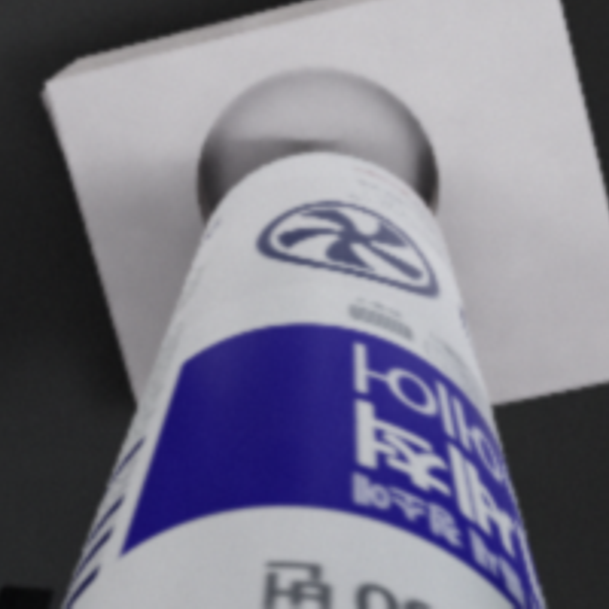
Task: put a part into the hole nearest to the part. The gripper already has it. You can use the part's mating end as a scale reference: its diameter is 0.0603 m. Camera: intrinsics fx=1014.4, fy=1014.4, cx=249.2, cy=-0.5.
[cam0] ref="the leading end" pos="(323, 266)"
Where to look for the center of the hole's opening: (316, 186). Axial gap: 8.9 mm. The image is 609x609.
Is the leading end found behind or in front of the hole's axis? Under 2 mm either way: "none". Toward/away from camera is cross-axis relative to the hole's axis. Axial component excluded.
Behind
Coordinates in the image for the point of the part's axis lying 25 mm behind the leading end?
(321, 309)
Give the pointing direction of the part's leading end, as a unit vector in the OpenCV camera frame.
[0.09, -0.13, 0.99]
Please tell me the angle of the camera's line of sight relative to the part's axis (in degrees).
22
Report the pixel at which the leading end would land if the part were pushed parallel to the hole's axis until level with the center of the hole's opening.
(323, 252)
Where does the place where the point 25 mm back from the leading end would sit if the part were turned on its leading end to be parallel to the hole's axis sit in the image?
(321, 308)
